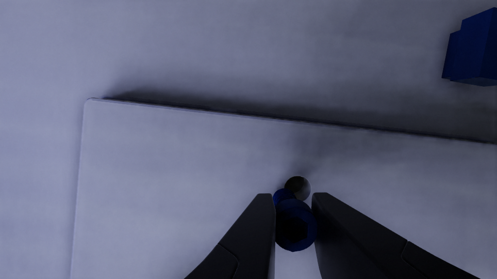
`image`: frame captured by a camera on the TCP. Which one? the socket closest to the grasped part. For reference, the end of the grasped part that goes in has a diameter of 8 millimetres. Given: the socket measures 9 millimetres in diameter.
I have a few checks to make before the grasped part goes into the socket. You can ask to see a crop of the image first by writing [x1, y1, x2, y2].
[240, 140, 340, 240]
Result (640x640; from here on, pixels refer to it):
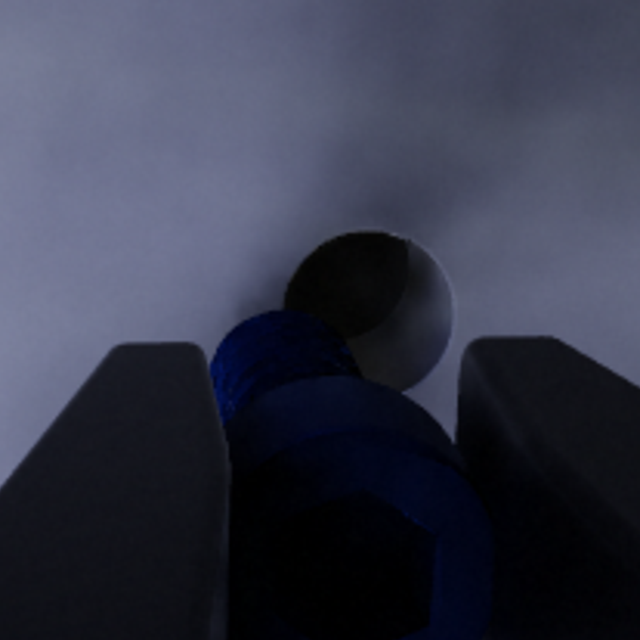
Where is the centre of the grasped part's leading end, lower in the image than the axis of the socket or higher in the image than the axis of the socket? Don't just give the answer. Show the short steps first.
Leading end at (280, 380), socket at (368, 315)
Gap along the axis ≈ 0.6 mm
Pushed straight in, it lands at (279, 378)
Its miss has a component of 61.8 px down in the image
Scale that way ≈ 18.4 px/mm
Offset = 61.8 / 18.4 = 3.4 mm
So: Lower
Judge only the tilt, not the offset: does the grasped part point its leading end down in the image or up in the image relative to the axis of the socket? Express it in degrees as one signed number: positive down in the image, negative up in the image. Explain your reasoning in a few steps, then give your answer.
Leading end at (280, 380)
20 mm back along its center line: (328, 506)
If it were straight, that would be at (329, 487)
The difference has a component of 19.6 px down in the image
At about 21.77 px/mm, that's 19.6 / 21.77 = 0.9 mm
Its back end leans asin(0.9 / 20) = 3° that way, so its leading end points up in the image
So: -3
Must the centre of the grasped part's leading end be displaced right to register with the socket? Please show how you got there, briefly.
Leading end at (280, 380), socket at (368, 315)
Gap along the axis ≈ 0.6 mm
Pushed straight in, it lands at (279, 378)
Its miss has a component of 88.7 px left
Scale that way ≈ 18.55 px/mm
Offset = 88.7 / 18.55 = 4.8 mm
So: Yes
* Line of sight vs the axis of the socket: 15°
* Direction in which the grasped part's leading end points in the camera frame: [-0.01, -0.12, 0.99]
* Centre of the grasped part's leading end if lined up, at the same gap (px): (370, 318)
